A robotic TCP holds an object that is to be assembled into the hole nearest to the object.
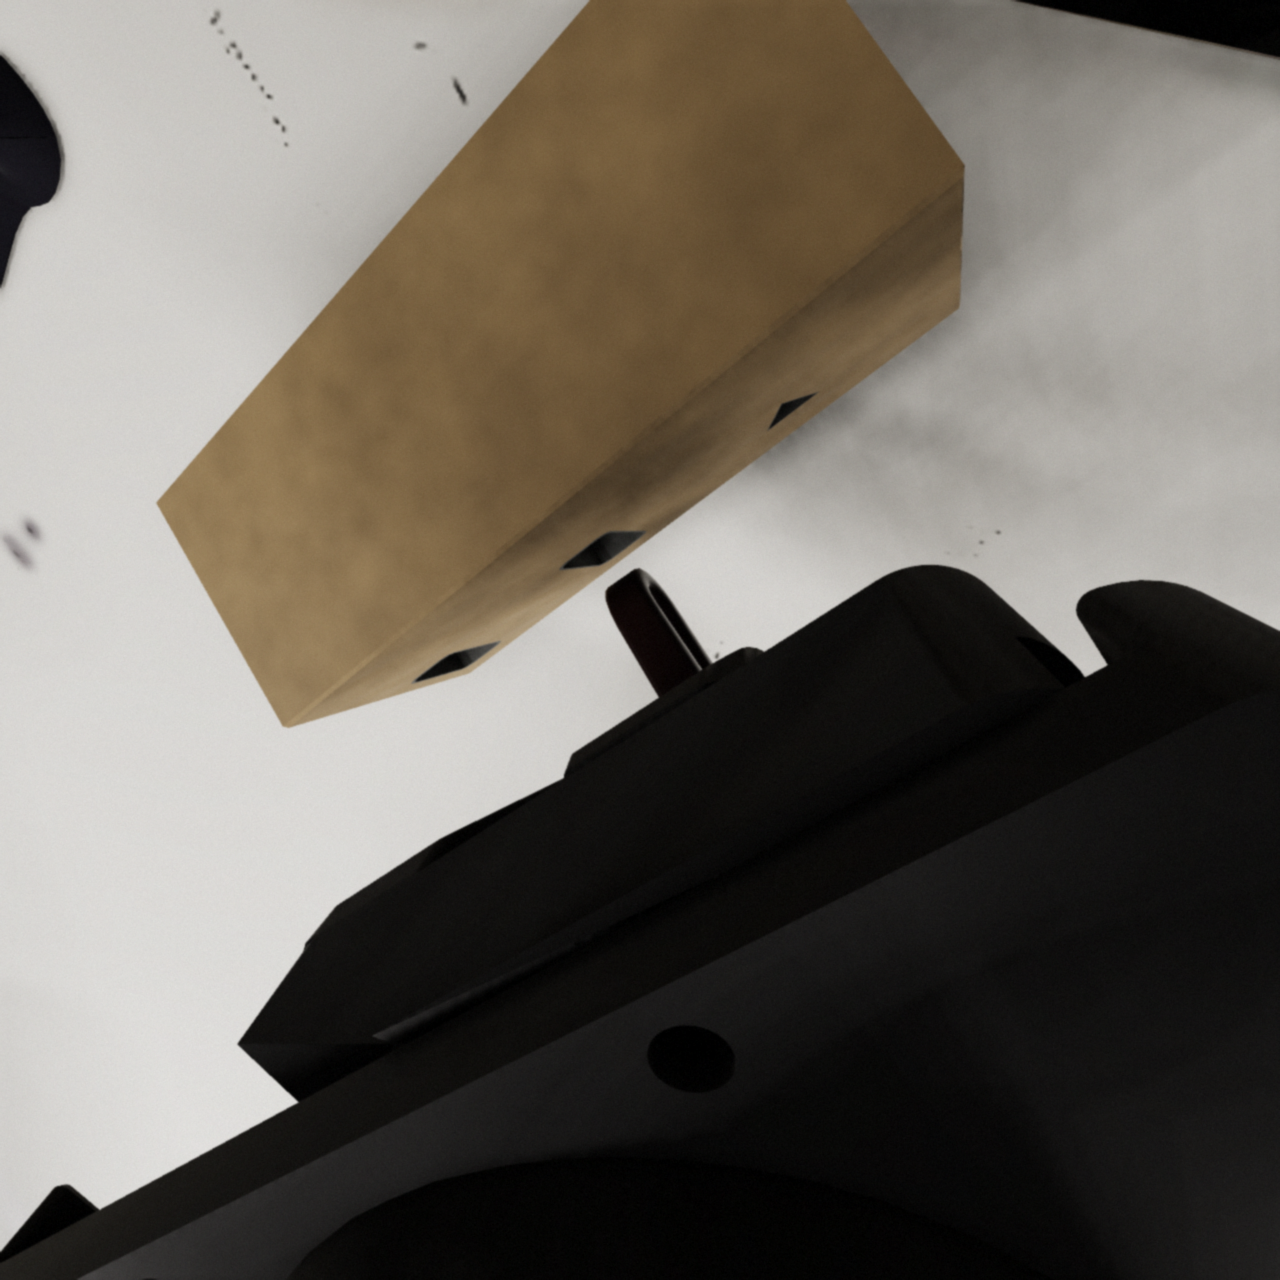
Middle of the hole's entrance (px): (604, 549)
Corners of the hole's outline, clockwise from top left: (559, 569), (606, 532), (646, 532), (603, 564)
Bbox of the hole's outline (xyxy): [559, 532, 646, 569]
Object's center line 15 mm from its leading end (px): (666, 646)
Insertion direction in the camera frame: [-0.53, -0.84, 0.09]
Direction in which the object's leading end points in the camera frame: [-0.52, -0.84, 0.11]
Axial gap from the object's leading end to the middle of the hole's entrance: 6.5 mm
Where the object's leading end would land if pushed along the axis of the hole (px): (604, 547)

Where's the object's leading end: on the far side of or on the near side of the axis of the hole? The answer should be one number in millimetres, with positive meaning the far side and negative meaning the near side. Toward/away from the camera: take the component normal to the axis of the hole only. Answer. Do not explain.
-2.0

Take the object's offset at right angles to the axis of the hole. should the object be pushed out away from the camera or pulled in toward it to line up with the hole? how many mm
pushed out away from the camera, 2.0 mm

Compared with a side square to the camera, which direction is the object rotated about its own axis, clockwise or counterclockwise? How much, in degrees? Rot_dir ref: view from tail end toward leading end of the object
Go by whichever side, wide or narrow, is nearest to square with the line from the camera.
Counterclockwise, 14 deg

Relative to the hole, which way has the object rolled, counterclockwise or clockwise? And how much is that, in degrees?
Clockwise, 8 deg
